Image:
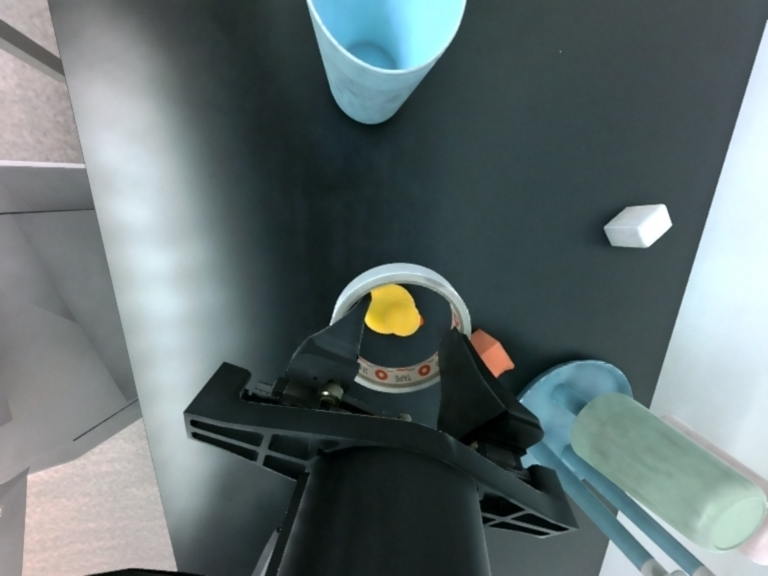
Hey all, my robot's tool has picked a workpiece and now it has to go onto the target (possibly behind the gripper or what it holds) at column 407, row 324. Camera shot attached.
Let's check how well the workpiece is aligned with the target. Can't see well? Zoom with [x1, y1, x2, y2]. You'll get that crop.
[330, 220, 500, 390]
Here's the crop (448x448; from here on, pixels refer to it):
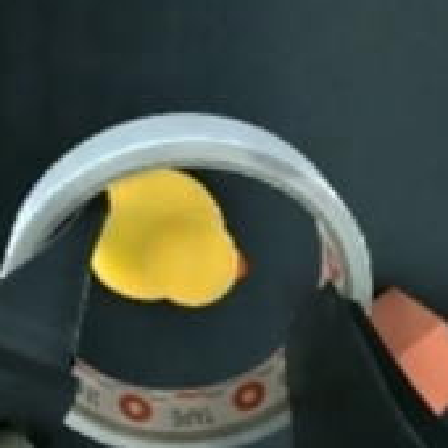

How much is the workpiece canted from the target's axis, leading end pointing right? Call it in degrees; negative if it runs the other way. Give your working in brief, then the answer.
Leading end at [179, 275]
10 mm back along its center line: [183, 297]
If it were straight, that would be at [189, 290]
The difference has a component of 5.2 px left
At about 3.91 px/mm, that's 5.2 / 3.91 = 1.3 mm
Its back end leans asin(1.3 / 10) = 7° that way, so its leading end points right
=> 7

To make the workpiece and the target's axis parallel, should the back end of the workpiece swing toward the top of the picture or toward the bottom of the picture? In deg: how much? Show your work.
Leading end at [179, 275]
10 mm back along its center line: [183, 297]
If it were straight, that would be at [189, 290]
The difference has a component of 7.1 px toward the bottom of the picture
At about 3.76 px/mm, that's 7.1 / 3.76 = 1.9 mm
Its back end leans asin(1.9 / 10) = 11° that way, so its leading end points toward the top of the picture
=> 11° up

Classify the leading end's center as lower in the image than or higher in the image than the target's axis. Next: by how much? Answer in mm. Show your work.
Leading end at [179, 275], target at [204, 274]
Gap along the axis ≈ 17.2 mm
Pushed straight on, it lands at [165, 254]
Its miss has a component of 22.6 px toward the top of the picture
Scale that way ≈ 3.23 px/mm
Offset = 22.6 / 3.23 = 7.0 mm
=> 7.0 mm higher
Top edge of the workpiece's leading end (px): [185, 112]
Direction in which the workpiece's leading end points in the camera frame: [-0.04, -0.40, 0.92]
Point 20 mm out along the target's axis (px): [224, 301]
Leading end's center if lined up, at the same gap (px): [221, 297]
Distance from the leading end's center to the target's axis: 13.7 mm
